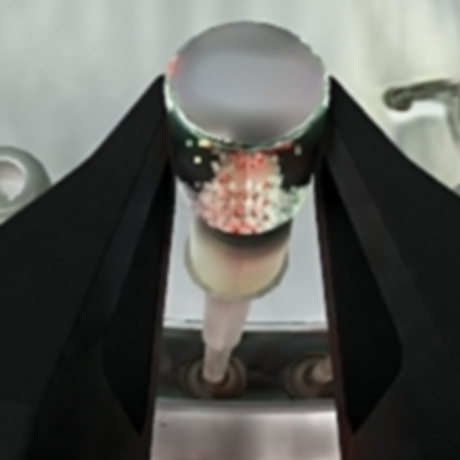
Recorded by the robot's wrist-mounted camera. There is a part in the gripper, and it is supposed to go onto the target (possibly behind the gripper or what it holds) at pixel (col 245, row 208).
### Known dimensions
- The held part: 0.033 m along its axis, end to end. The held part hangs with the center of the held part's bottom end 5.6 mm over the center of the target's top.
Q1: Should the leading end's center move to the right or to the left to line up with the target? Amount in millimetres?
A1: right, 1.3 mm
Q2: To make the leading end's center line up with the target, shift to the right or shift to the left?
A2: right
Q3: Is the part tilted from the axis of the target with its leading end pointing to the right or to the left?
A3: right
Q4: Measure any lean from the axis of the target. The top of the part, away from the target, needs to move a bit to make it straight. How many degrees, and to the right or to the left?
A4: 3.7° to the right
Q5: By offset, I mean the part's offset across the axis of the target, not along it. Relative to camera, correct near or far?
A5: Near
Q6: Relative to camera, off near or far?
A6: Far
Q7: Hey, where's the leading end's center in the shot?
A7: (244, 174)
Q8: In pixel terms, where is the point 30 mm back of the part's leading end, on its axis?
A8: (246, 86)
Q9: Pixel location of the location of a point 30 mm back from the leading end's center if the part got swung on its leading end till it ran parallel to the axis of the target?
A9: (259, 84)
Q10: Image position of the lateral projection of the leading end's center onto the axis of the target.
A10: (247, 196)
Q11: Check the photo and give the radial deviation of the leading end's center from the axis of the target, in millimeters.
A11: 4.8 mm
